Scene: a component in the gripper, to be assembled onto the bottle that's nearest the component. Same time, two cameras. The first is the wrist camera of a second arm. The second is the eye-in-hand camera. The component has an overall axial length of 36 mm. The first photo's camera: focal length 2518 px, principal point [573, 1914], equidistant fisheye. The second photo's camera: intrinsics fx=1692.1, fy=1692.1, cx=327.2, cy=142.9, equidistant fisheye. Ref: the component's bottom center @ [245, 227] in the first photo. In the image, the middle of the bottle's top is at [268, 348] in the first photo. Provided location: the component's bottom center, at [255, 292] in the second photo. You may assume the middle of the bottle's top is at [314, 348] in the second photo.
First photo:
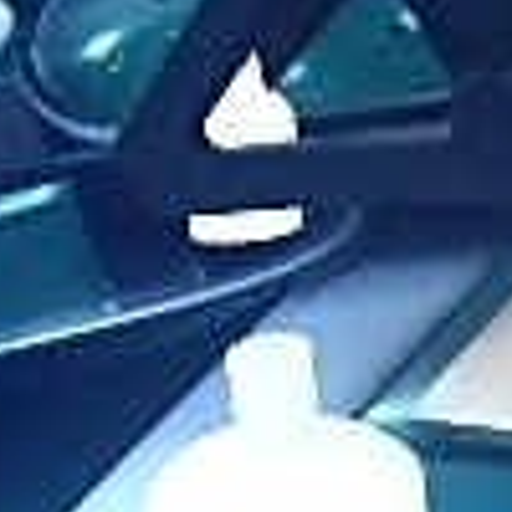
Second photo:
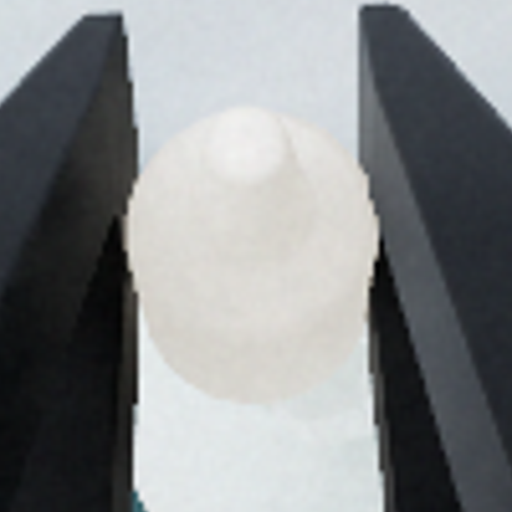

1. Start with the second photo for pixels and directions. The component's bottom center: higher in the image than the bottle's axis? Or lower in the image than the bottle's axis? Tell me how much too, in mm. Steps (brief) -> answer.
Bottom at [255, 292], bottle at [314, 348]
Gap along the axis ≈ 22.4 mm
Pushed straight on, it lands at [287, 347]
Its miss has a component of 1.1 px toward the top of the picture
Scale that way ≈ 11.27 px/mm
Offset = 1.1 / 11.27 = 0.1 mm
=> higher, 0.1 mm
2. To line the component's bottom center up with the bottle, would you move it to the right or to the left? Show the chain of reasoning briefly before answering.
Bottom at [255, 292], bottle at [314, 348]
Gap along the axis ≈ 22.4 mm
Pushed straight on, it lands at [287, 347]
Its miss has a component of 27.1 px to the left
Scale that way ≈ 11.44 px/mm
Offset = 27.1 / 11.44 = 2.4 mm
=> right
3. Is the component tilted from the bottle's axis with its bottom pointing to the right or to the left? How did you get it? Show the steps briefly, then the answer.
Bottom at [255, 292]
30 mm back along its center line: [235, 167]
If it were straight, that would be at [192, 178]
The difference has a component of 42.8 px to the right
At about 17.25 px/mm, that's 42.8 / 17.25 = 2.5 mm
Its top leans asin(2.5 / 30) = 5° that way, so its bottom points to the left
=> left
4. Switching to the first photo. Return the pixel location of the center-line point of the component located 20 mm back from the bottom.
[235, 108]
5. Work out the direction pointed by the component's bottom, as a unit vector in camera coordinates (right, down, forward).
[0.02, 0.59, 0.81]
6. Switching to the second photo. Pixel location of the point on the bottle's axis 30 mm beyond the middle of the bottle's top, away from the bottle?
[276, 269]
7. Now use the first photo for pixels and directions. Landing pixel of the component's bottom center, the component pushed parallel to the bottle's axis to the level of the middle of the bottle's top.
[260, 354]
